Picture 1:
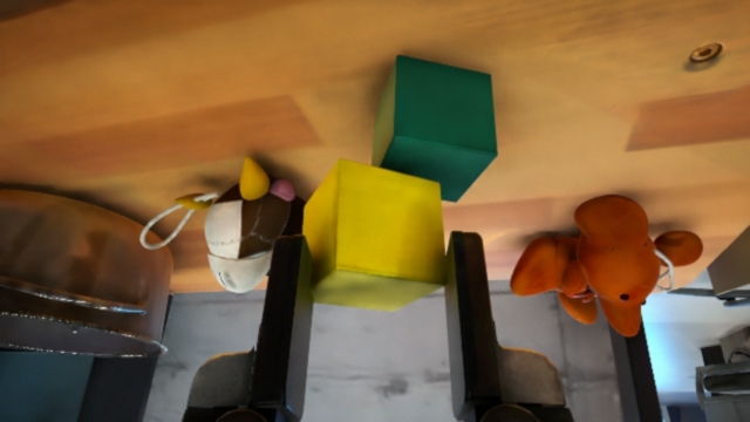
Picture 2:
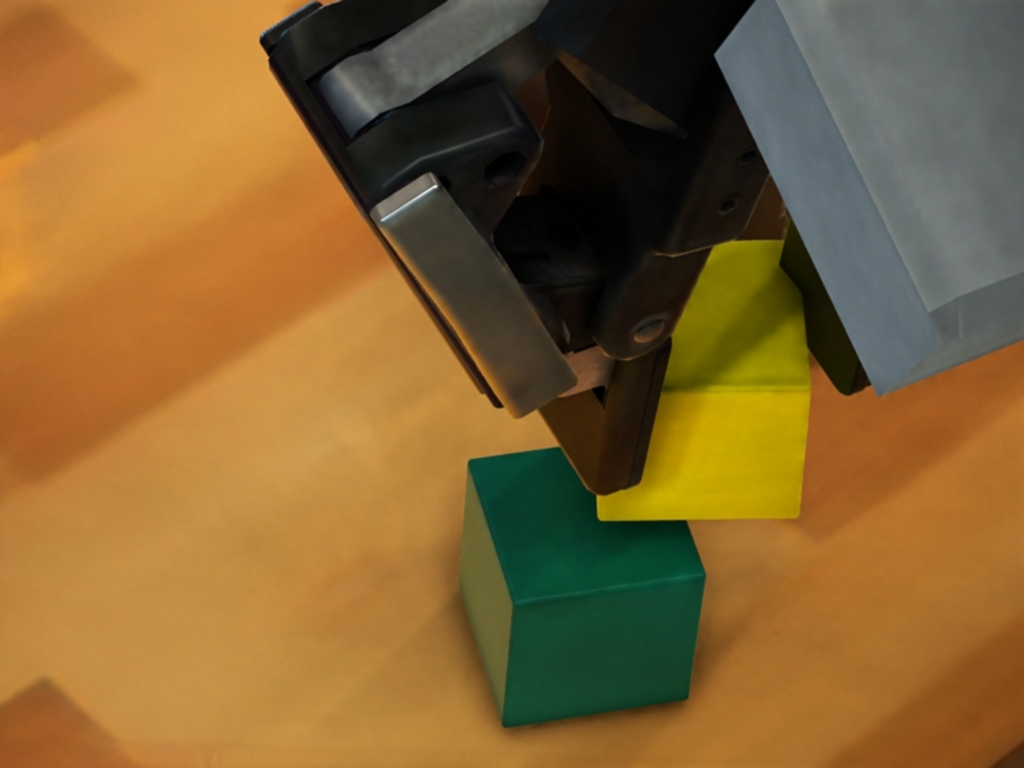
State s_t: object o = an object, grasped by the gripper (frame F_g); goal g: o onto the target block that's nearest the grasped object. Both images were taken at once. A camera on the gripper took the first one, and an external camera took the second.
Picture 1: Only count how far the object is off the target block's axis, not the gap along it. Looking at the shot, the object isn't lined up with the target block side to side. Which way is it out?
Left
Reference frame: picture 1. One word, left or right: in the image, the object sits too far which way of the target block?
left
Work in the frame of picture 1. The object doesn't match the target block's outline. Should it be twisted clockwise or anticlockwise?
anticlockwise
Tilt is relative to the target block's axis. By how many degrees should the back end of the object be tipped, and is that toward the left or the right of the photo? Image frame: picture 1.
3°, toward the left.
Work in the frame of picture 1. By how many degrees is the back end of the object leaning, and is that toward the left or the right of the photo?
3°, toward the right.
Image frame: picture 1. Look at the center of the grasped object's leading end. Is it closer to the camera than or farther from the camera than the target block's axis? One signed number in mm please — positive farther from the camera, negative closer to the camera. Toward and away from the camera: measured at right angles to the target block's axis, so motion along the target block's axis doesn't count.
-0.9
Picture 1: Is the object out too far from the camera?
No
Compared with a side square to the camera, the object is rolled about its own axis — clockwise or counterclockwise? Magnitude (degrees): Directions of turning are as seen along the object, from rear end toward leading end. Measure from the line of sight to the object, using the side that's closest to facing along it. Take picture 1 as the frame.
Clockwise, 25°
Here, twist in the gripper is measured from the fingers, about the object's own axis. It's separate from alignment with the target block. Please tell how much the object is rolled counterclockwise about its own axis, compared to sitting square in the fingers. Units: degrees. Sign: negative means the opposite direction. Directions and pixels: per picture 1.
-27
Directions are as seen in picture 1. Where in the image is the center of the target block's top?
(429, 174)
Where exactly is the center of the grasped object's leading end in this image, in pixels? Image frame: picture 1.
(368, 194)
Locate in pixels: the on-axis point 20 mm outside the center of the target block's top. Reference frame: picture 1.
(429, 237)
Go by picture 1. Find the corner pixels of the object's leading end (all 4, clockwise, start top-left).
(339, 156), (440, 181), (391, 223), (303, 205)
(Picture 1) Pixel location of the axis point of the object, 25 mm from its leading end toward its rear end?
(369, 279)
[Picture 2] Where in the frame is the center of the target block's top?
(585, 515)
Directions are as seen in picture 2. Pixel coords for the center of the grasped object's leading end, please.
(693, 446)
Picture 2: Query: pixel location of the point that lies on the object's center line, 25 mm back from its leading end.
(700, 330)
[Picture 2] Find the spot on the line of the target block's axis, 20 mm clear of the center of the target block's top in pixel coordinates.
(596, 422)
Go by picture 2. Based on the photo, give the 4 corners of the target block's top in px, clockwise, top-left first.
(465, 456), (655, 429), (709, 575), (513, 604)
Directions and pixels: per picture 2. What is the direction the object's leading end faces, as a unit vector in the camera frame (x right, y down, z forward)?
[-0.01, 0.67, 0.74]
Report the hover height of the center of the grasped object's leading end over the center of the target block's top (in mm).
7.8 mm
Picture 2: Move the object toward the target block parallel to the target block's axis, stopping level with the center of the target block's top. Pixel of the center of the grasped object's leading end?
(688, 482)
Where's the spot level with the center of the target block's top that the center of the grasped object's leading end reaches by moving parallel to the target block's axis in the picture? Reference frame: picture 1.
(370, 170)
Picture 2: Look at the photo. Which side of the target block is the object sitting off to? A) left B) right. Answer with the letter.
B
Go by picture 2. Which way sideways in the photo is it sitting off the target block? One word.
right
